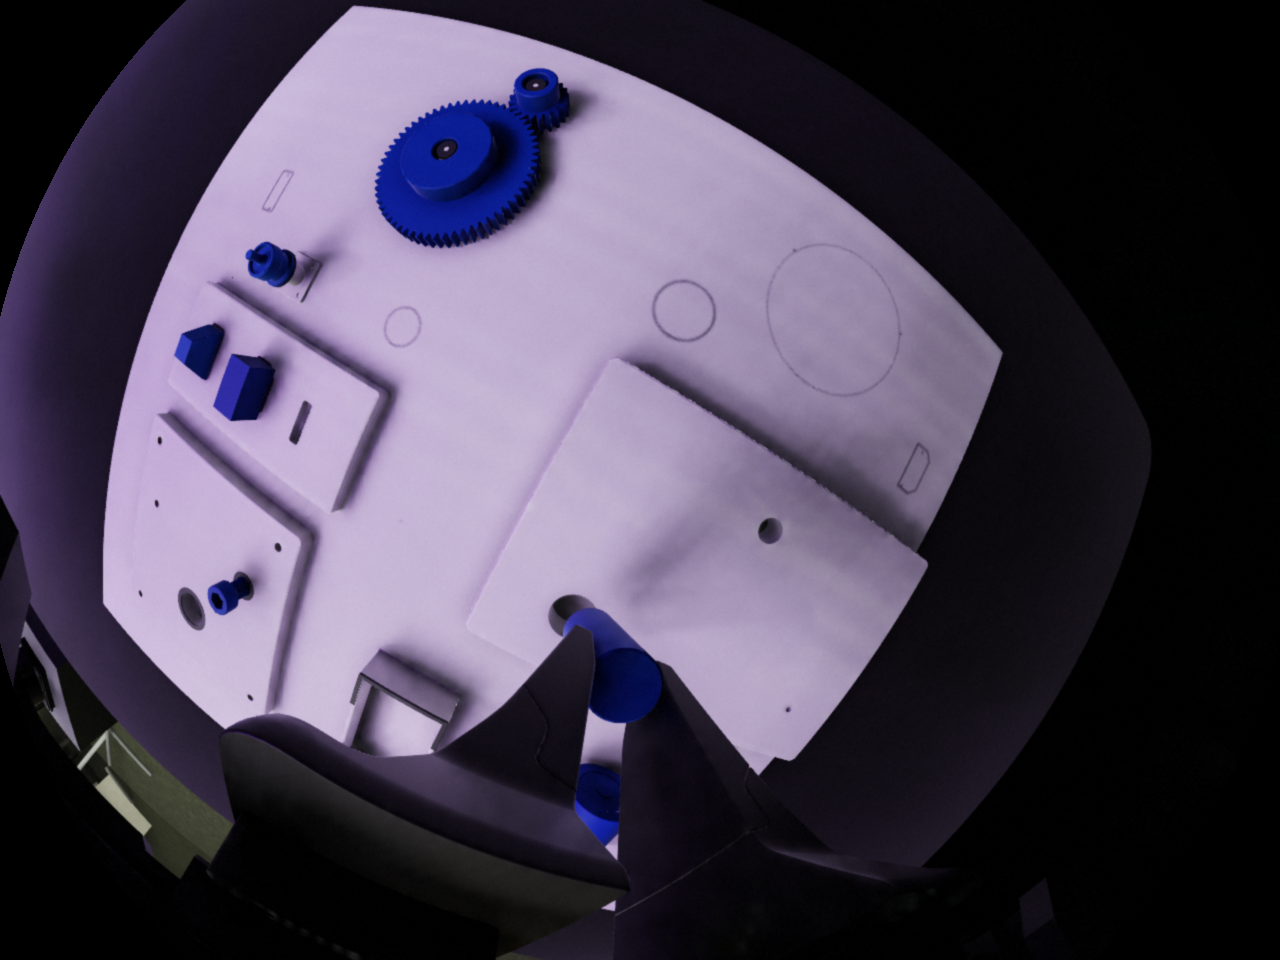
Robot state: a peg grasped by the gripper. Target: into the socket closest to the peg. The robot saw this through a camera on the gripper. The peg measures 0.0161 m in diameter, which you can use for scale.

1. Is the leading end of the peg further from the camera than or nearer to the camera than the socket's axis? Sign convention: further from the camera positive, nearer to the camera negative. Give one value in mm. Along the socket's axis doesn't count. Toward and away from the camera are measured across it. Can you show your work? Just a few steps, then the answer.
Leading end at (589, 633), socket at (573, 617)
Gap along the axis ≈ 18.6 mm
Pushed straight in, it lands at (590, 608)
Its miss has a component of 9.8 px nearer to the camera
Scale that way ≈ 2.67 px/mm
Offset = 9.8 / 2.67 = 3.7 mm
=> -3.7
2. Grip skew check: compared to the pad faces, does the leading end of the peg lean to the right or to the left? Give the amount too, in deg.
Right, 1°
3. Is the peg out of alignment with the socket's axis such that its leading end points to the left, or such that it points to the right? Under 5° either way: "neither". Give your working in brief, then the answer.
Leading end at (589, 633)
30 mm back along its center line: (607, 661)
If it were straight, that would be at (589, 689)
The difference has a component of 15.9 px to the right
At about 4.25 px/mm, that's 15.9 / 4.25 = 3.7 mm
Its rear end leans asin(3.7 / 30) = 7° that way, so its leading end points to the left
=> Left
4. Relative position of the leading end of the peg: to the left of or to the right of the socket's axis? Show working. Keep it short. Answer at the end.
Leading end at (589, 633), socket at (573, 617)
Gap along the axis ≈ 18.6 mm
Pushed straight in, it lands at (590, 608)
Its miss has a component of 16.1 px to the right
Scale that way ≈ 2.98 px/mm
Offset = 16.1 / 2.98 = 5.4 mm
=> Right
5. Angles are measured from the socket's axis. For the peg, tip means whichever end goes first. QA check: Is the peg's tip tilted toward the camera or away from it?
The tip is tilted 15° away from the camera.
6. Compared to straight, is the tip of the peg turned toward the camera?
No
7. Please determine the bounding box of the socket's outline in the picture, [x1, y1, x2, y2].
[548, 595, 598, 639]
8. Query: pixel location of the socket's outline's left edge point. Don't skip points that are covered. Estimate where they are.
(548, 615)
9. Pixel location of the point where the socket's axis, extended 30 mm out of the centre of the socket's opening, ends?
(569, 662)
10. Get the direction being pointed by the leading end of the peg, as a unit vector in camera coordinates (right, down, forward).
[-0.24, 0.11, 0.96]
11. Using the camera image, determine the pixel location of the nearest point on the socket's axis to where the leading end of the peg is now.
(571, 643)
